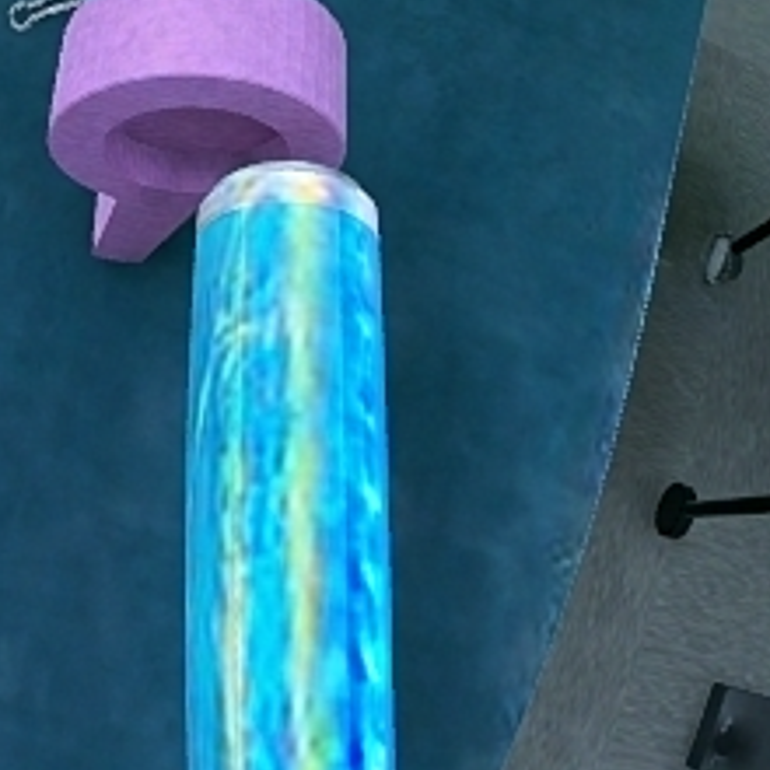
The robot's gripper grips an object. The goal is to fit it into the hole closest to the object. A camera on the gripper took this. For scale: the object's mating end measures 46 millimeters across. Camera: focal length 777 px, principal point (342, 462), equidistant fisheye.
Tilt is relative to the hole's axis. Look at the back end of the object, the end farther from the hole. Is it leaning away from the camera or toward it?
Toward it
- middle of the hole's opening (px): (195, 154)
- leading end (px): (287, 203)
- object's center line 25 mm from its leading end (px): (287, 289)
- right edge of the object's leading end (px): (366, 208)
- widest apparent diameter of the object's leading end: 160 px
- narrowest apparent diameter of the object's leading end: 83 px
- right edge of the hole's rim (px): (290, 157)
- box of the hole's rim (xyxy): [101, 106, 290, 193]
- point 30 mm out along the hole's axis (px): (189, 258)
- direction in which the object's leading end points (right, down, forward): [-0.02, -0.97, 0.22]
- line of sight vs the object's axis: 58.0°
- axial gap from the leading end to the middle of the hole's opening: 14.7 mm
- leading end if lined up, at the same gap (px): (192, 203)
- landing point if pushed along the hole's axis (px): (289, 154)
